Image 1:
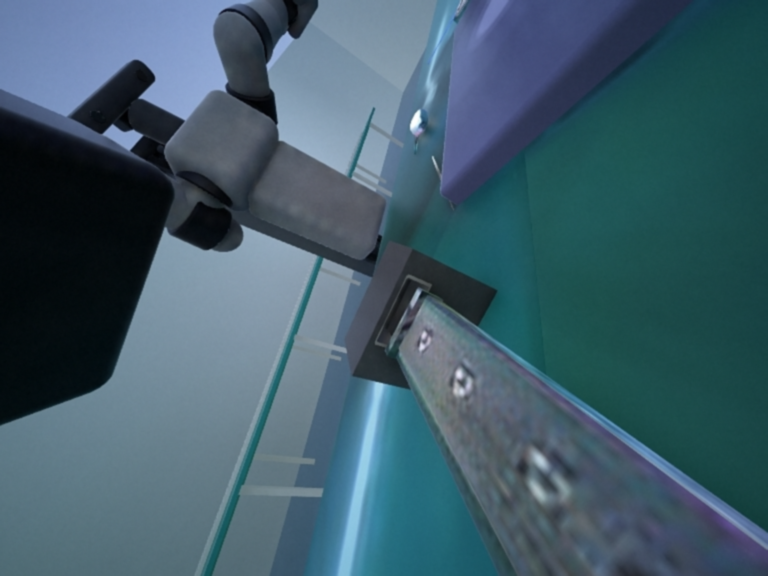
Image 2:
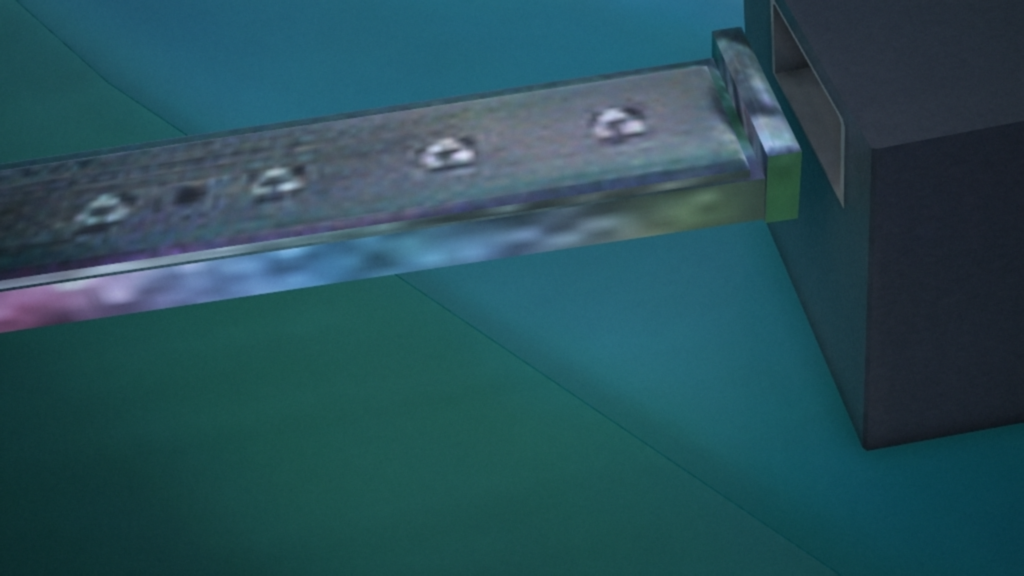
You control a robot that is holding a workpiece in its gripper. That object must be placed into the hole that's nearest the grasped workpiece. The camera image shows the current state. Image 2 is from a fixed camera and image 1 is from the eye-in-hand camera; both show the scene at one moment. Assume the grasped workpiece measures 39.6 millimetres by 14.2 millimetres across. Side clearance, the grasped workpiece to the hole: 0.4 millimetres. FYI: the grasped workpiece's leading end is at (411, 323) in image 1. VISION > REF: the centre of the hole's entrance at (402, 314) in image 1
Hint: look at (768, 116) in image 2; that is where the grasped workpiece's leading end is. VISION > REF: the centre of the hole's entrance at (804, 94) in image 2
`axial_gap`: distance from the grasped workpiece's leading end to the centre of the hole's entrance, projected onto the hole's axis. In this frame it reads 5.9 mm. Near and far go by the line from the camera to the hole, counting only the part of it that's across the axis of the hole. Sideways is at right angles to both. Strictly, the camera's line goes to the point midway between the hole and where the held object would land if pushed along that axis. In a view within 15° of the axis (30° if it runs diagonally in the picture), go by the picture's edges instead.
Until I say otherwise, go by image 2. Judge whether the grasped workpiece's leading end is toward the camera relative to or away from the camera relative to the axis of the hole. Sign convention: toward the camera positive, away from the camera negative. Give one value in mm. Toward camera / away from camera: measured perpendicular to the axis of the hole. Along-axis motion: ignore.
-3.7

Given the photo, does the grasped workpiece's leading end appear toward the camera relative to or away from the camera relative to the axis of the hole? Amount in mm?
away, 3.7 mm

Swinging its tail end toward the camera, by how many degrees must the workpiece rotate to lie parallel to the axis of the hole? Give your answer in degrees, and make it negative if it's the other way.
-2
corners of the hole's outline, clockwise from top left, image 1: (407, 277), (429, 287), (398, 348), (376, 341)
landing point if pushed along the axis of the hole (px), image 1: (407, 319)
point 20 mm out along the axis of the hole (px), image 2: (688, 117)
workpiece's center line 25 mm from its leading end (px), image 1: (429, 346)
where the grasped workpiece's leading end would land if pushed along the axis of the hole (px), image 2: (802, 109)

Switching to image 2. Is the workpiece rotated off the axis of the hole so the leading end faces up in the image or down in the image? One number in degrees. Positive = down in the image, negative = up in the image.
2

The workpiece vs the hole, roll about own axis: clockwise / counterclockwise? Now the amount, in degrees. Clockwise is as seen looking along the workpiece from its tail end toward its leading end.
clockwise, 2°
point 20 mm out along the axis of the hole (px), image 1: (416, 330)
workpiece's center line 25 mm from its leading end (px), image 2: (625, 137)

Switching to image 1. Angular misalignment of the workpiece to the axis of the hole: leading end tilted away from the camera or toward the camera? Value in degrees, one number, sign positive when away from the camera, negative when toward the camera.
3

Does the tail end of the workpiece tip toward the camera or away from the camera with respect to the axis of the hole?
toward
